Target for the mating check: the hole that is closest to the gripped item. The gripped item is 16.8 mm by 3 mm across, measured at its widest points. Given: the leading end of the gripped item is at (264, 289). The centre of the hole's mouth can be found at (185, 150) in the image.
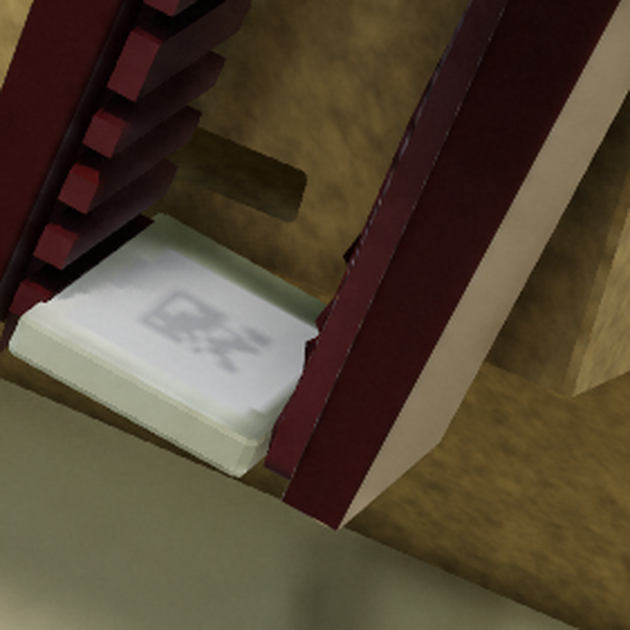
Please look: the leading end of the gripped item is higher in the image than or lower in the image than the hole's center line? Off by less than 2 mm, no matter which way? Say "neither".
lower
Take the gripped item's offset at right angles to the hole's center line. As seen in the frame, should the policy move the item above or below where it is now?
Above
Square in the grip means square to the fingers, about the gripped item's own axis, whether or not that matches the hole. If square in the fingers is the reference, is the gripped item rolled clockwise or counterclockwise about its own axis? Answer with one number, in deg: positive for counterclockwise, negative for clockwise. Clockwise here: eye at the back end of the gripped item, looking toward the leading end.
-1
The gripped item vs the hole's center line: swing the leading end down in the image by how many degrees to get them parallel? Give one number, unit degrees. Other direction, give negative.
6
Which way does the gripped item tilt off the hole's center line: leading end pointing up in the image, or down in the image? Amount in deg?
6° up
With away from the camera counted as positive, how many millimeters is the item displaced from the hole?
-5.8 mm
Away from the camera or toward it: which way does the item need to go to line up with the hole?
away
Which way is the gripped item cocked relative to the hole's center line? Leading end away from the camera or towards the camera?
away
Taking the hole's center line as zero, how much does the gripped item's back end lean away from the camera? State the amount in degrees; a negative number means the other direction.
-4
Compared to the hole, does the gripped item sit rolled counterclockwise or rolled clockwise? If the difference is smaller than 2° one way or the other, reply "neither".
clockwise
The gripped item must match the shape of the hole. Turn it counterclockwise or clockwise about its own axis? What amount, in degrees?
9° counterclockwise
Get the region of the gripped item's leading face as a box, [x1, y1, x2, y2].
[142, 207, 387, 371]
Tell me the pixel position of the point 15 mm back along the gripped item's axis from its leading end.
(186, 350)
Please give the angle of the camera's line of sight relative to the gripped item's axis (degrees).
24
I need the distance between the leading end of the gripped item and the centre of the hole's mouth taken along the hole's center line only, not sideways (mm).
7.7
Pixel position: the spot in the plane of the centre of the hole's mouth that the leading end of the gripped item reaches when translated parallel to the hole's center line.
(316, 268)
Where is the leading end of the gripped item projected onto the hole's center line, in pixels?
(132, 169)
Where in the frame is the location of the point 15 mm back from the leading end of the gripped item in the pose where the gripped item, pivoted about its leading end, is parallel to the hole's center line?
(160, 332)
